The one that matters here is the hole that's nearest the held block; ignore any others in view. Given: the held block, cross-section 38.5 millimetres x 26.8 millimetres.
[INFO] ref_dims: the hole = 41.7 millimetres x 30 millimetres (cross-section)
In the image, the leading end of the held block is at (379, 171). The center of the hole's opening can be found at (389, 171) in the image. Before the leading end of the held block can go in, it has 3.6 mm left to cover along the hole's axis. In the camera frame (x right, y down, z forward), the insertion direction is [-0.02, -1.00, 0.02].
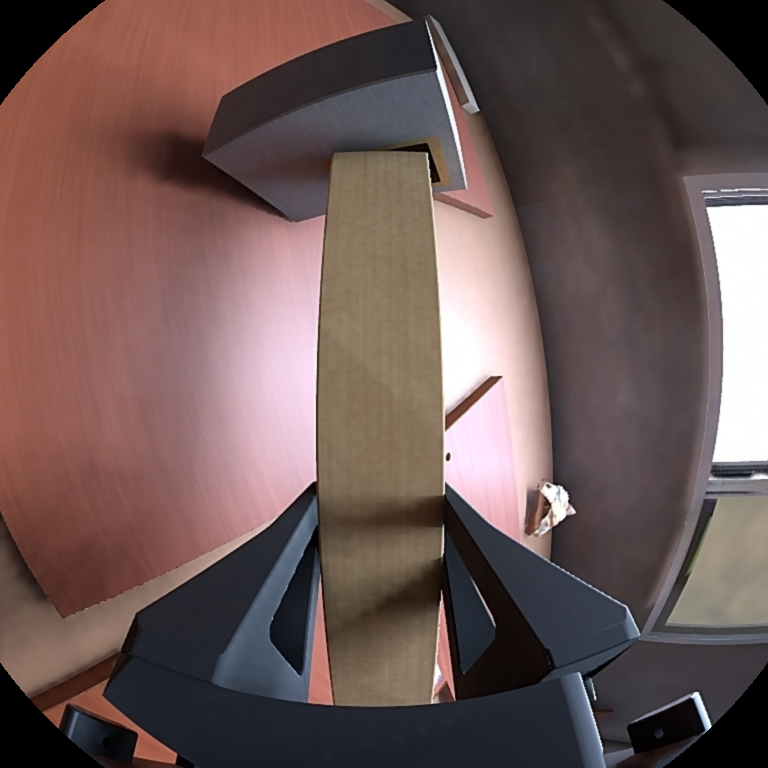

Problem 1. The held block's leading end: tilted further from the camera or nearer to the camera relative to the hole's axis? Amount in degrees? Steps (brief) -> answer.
Leading end at (379, 171)
50 mm back along its center line: (379, 269)
If it were straight, that would be at (381, 274)
The difference has a component of 4.7 px nearer to the camera
At about 0.92 px/mm, that's 4.7 / 0.92 = 5.1 mm
Its back end leans asin(5.1 / 50) = 6° that way, so its leading end points further from the camera
Answer: 6 degrees further

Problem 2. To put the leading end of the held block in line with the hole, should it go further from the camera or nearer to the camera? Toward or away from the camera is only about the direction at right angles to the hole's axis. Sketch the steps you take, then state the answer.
Leading end at (379, 171), hole at (389, 171)
Gap along the axis ≈ 3.6 mm
Pushed straight in, it lands at (379, 165)
Its miss has a component of 6.0 px nearer to the camera
Scale that way ≈ 1.31 px/mm
Offset = 6.0 / 1.31 = 4.6 mm
Answer: Further

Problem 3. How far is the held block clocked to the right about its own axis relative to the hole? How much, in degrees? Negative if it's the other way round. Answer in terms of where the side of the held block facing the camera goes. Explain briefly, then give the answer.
Across its leading end, its midline runs from (335, 173) to (424, 172)
Matched to the hole, that would run from (339, 182) to (423, 163)
So it's rolled about 20° to the right
Answer: 20

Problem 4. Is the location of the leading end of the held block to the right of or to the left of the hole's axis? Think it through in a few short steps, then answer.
Leading end at (379, 171), hole at (389, 171)
Gap along the axis ≈ 3.6 mm
Pushed straight in, it lands at (379, 165)
Its miss has a component of 9.6 px to the left
Scale that way ≈ 2.26 px/mm
Offset = 9.6 / 2.26 = 4.2 mm
Answer: Left

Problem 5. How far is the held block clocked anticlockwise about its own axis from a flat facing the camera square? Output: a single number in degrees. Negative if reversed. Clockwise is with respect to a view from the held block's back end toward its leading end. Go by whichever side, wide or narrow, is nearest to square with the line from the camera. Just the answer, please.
0

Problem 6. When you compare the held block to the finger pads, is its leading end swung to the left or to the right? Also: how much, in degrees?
0 degrees

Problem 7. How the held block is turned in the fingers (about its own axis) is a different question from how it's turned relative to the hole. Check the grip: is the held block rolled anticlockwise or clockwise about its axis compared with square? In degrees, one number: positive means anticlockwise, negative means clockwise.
1
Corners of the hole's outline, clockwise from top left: (332, 164), (427, 142), (441, 182), (359, 196)
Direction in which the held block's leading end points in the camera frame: [-0.01, -0.99, 0.12]
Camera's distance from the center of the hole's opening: 15.8 cm
